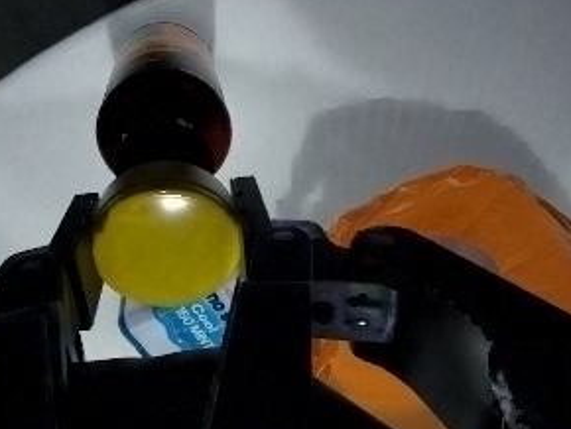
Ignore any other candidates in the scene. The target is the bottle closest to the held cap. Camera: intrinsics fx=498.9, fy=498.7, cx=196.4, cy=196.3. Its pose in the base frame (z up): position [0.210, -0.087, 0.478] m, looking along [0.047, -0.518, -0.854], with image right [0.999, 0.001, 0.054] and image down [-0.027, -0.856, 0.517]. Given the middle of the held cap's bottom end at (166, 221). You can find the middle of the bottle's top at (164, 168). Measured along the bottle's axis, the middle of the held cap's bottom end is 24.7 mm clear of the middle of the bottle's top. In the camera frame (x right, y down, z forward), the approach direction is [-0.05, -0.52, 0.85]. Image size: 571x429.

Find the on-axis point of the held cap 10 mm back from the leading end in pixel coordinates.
(166, 243)
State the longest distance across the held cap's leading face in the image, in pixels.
139
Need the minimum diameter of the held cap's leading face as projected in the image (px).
113
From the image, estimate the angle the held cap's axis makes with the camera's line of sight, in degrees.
35
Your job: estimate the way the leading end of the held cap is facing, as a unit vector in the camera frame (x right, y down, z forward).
[-0.06, -0.54, 0.84]
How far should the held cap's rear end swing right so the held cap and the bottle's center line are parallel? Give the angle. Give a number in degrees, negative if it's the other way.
0
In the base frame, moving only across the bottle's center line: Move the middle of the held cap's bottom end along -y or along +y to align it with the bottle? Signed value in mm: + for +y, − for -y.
4.3
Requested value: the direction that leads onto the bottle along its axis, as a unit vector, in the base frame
[0.00, 0.00, -1.00]
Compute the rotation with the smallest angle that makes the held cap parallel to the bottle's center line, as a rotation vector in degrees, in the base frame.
[-1, 0, 0]
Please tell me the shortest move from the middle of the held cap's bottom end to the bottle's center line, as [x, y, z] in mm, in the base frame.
[-0.5, 4.3, 0.0]
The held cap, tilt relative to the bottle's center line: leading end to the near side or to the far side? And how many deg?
1° to the near side
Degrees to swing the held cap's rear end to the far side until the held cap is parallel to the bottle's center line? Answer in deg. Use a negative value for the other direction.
-1
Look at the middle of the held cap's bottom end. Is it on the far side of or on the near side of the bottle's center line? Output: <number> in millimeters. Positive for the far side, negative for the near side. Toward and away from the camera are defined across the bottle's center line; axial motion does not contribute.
4.3
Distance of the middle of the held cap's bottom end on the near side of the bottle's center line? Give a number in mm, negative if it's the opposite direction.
-4.3
